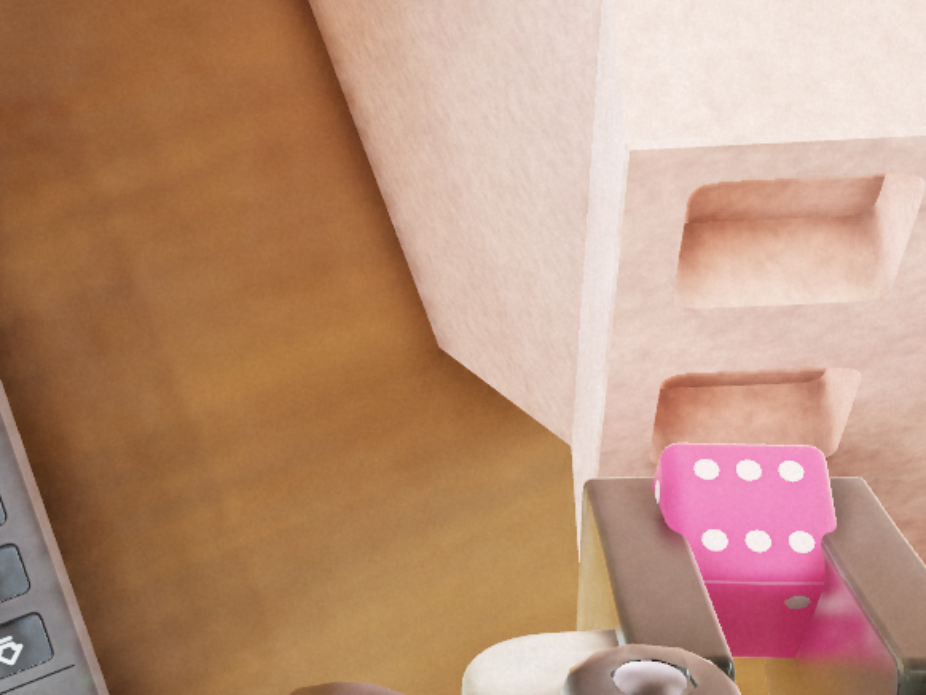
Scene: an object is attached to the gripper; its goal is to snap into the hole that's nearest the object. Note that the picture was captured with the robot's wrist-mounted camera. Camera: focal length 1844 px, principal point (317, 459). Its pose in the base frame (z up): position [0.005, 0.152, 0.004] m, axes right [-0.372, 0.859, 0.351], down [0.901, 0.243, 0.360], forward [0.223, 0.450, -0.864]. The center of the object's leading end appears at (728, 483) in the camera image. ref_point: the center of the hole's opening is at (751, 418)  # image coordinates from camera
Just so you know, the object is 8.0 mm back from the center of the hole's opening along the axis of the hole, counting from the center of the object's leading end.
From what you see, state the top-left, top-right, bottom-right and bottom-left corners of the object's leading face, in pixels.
(660, 434), (827, 437), (791, 529), (636, 525)

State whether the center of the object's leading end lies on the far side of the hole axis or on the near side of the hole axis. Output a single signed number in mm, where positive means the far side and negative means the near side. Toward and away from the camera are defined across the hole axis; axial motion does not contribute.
-4

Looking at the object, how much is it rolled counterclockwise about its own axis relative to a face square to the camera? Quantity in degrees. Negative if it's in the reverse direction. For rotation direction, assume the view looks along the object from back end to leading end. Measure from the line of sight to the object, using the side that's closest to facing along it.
-15

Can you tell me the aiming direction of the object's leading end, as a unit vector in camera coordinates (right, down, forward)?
[0.02, -0.81, 0.58]

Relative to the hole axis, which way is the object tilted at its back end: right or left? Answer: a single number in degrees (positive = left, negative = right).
-1

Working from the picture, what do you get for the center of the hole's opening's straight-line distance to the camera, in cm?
17.2 cm

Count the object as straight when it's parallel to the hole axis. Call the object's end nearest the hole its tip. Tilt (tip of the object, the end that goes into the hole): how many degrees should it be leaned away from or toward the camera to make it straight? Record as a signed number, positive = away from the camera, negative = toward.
-8°

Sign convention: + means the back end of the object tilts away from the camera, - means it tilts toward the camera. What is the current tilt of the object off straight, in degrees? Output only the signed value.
-8

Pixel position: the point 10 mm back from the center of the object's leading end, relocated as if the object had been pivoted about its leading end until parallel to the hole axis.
(740, 588)

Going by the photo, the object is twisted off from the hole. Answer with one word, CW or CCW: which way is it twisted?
CW

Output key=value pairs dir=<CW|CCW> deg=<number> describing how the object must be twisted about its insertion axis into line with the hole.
dir=CCW deg=5

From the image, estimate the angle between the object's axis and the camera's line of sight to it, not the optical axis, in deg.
56 deg

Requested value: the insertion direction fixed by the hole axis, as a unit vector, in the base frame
[-0.69, 0.00, -0.72]

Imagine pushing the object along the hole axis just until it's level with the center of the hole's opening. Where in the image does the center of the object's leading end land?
(719, 403)

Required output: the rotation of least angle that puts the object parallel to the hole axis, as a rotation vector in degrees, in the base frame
[-3, 6, 3]

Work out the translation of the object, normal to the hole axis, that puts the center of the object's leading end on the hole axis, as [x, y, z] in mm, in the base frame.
[0.5, 4.4, -0.5]
